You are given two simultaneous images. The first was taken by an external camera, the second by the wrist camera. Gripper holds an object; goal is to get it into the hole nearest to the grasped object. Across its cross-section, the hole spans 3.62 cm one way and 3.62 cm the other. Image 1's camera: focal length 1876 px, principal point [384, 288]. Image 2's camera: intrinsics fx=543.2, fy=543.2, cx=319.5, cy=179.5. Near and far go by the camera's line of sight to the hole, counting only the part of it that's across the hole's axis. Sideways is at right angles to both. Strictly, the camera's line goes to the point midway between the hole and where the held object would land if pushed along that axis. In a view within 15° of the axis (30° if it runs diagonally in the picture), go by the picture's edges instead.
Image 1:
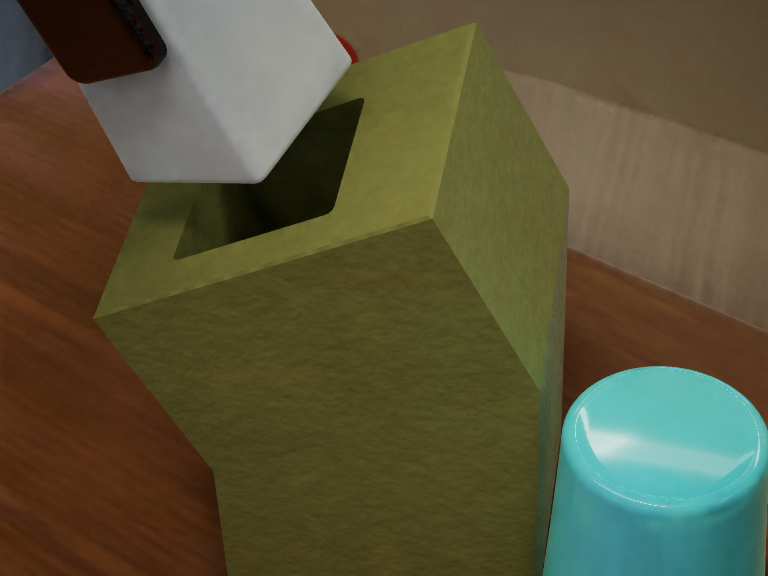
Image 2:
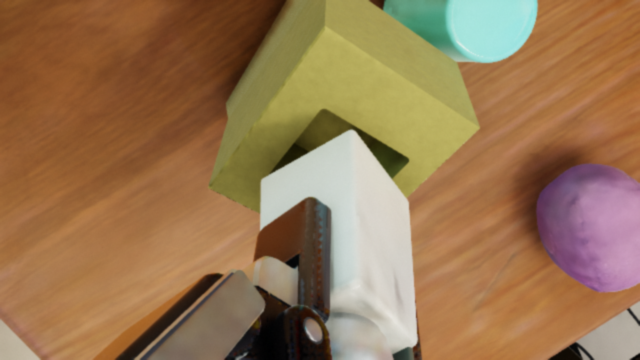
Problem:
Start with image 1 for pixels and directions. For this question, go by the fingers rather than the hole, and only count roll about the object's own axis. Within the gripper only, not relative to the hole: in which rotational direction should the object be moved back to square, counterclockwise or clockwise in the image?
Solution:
Counterclockwise

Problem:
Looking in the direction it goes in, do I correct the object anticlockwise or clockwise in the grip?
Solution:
anticlockwise

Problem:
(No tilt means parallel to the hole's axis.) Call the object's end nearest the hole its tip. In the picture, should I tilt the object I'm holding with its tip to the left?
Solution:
No

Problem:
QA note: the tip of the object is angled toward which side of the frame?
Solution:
Left

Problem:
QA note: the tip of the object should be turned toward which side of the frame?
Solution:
Right

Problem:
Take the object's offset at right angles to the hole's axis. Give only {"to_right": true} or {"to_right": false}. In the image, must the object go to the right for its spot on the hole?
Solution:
{"to_right": false}

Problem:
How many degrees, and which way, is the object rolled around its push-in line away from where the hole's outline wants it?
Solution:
22° clockwise.
